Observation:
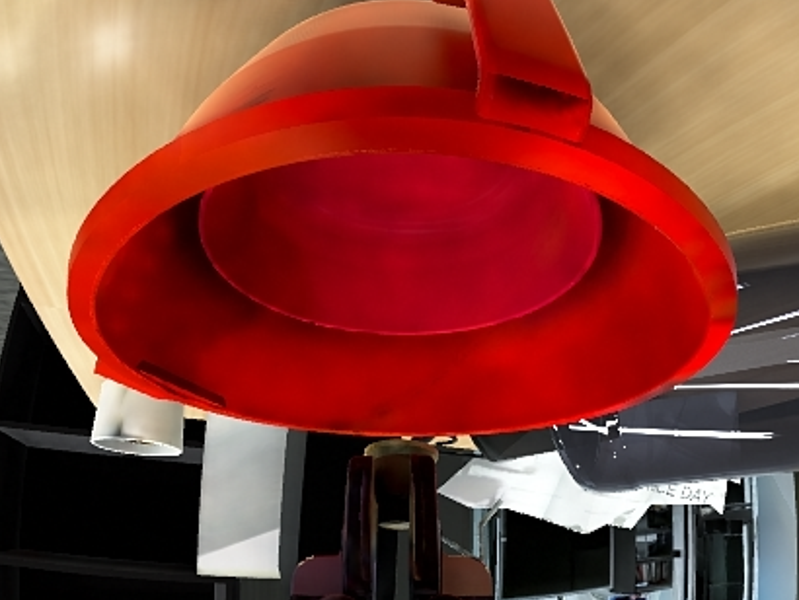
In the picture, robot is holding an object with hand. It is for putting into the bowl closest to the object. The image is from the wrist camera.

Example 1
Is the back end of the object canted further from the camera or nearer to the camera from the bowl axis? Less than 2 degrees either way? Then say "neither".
nearer

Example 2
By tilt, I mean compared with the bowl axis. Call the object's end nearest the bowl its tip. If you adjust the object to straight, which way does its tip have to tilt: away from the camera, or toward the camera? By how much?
Toward the camera, 11 degrees

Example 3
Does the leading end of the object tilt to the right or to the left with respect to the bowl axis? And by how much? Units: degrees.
0 degrees

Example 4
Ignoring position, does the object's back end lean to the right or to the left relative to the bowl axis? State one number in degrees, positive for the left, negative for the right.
0

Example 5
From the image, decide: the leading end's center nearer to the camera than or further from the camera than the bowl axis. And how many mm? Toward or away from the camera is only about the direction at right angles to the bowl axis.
further, 31 mm

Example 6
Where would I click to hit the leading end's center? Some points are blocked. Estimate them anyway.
[401, 453]

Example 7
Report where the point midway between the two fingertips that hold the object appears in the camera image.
[392, 473]

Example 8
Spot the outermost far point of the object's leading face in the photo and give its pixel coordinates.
[400, 465]

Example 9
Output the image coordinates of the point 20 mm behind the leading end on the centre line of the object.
[399, 521]

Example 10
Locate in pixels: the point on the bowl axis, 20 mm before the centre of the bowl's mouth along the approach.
[399, 456]

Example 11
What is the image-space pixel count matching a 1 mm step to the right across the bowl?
4.4

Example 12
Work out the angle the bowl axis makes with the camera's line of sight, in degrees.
70 degrees

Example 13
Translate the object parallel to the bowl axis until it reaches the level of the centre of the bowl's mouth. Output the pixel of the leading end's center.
[401, 406]

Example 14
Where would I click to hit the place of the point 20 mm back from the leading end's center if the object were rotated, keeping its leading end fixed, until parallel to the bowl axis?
[399, 523]
